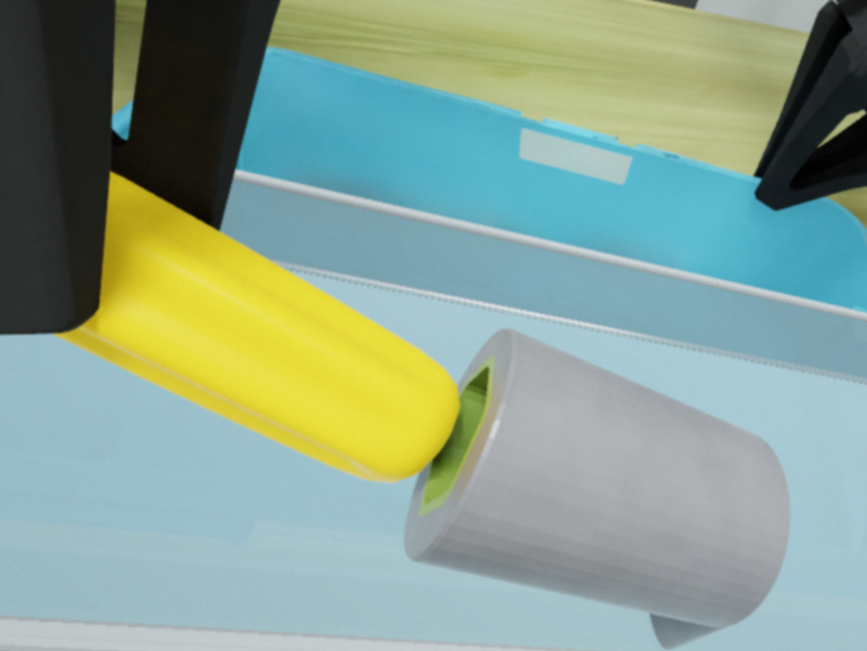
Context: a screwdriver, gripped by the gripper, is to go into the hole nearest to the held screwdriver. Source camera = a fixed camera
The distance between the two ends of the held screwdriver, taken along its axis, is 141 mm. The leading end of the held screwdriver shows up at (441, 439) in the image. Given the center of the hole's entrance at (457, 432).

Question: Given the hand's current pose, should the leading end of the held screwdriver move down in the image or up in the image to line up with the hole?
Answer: up
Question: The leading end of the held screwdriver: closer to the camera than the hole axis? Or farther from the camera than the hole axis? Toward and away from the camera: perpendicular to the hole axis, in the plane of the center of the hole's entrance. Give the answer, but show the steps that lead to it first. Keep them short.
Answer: Leading end at (441, 439), hole at (457, 432)
Gap along the axis ≈ 0.8 mm
Pushed straight in, it lands at (446, 441)
Its miss has a component of 6.5 px farther from the camera
Scale that way ≈ 1.52 px/mm
Offset = 6.5 / 1.52 = 4.3 mm
Answer: farther
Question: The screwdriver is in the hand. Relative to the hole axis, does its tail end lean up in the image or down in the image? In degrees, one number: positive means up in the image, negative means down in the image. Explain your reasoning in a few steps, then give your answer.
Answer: Leading end at (441, 439)
30 mm back along its center line: (232, 328)
If it were straight, that would be at (206, 364)
The difference has a component of 43.4 px up in the image
At about 8.9 px/mm, that's 43.4 / 8.9 = 4.9 mm
Its tail end leans asin(4.9 / 30) = 9° that way, so its leading end points down in the image
Answer: 9
